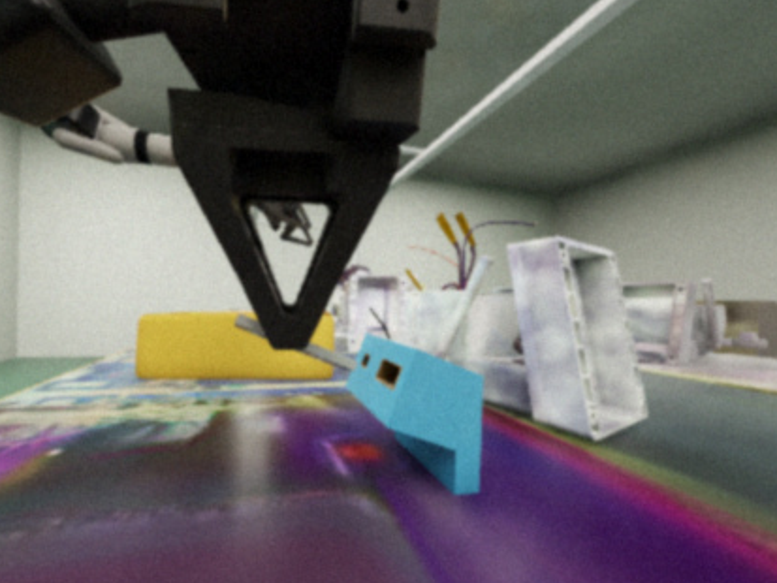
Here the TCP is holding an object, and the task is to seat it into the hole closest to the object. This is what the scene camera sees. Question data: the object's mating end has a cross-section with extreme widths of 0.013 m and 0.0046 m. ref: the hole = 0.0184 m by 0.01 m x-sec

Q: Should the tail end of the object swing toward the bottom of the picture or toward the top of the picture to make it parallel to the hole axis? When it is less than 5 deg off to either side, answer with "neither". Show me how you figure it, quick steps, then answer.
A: Leading end at [350, 366]
50 mm back along its center line: [247, 324]
If it were straight, that would be at [246, 326]
The difference has a component of 2.3 px toward the top of the picture
At about 2.38 px/mm, that's 2.3 / 2.38 = 1.0 mm
Its tail end leans asin(1.0 / 50) = 1° that way, so its leading end points toward the bottom of the picture
So: neither

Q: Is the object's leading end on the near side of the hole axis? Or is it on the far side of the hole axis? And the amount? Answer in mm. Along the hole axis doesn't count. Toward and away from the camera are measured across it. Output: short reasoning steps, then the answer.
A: Leading end at [350, 366], hole at [387, 373]
Gap along the axis ≈ 17.7 mm
Pushed straight in, it lands at [384, 378]
Its miss has a component of 1.8 px to the far side
Scale that way ≈ 1.03 px/mm
Offset = 1.8 / 1.03 = 1.7 mm
So: 1.7 mm to the far side

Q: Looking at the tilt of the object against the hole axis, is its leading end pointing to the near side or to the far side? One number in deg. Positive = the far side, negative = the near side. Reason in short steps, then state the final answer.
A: If it were straight, the object would be seen about 69° from end-on
It's seen about 69° from end-on
Its tail end leans 69 - 69 = 0°
So: 0

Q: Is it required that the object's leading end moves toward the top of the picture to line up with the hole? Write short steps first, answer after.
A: Leading end at [350, 366], hole at [387, 373]
Gap along the axis ≈ 17.7 mm
Pushed straight in, it lands at [384, 378]
Its miss has a component of 6.3 px toward the bottom of the picture
Scale that way ≈ 2.15 px/mm
Offset = 6.3 / 2.15 = 2.9 mm
So: Yes

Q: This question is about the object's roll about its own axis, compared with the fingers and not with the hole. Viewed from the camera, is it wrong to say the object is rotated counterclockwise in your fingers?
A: No

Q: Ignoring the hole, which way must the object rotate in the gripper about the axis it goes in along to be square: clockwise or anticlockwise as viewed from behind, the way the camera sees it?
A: clockwise

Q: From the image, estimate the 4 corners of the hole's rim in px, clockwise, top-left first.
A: [383, 359], [400, 367], [392, 389], [376, 378]

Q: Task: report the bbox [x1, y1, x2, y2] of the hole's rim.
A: [376, 359, 400, 389]

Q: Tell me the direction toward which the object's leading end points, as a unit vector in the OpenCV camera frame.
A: [0.90, 0.39, 0.20]

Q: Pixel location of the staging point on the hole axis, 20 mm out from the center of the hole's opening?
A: [350, 358]

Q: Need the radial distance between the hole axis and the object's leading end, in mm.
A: 3.4
